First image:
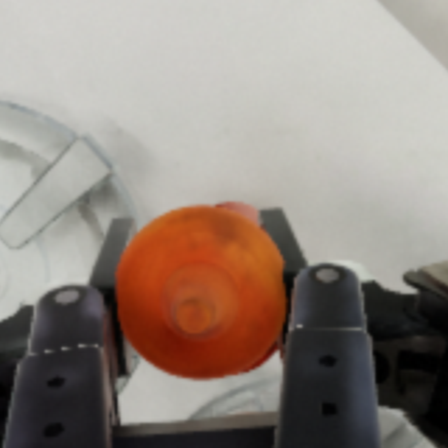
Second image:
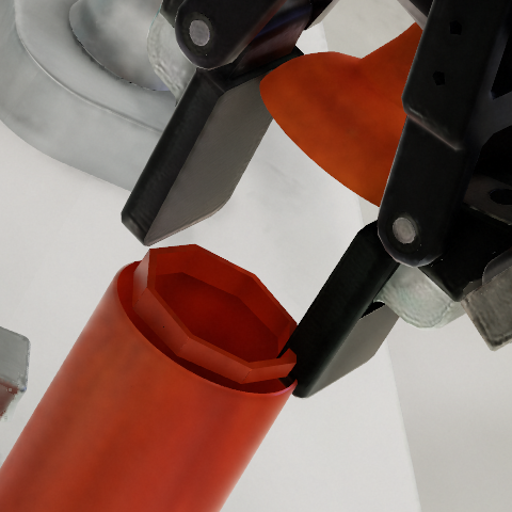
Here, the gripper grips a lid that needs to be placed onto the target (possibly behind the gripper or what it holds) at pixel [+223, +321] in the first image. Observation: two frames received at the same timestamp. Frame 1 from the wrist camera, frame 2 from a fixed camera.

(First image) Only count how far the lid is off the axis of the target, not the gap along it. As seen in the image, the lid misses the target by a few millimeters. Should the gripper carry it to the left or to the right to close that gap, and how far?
To the right, 5 mm
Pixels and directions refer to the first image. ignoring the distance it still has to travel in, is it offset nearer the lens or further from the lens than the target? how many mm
nearer the lens, 16 mm
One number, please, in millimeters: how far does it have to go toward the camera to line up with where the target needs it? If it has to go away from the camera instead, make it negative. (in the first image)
-16 mm
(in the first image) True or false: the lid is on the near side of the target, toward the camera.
True
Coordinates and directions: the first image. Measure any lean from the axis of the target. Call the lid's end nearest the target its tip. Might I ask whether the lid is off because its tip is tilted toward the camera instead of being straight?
No
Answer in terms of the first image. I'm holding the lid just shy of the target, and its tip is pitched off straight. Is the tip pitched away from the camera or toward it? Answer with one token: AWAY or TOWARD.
AWAY
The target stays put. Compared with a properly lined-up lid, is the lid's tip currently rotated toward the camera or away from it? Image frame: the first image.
The tip is rotated 9.8° away from the camera.
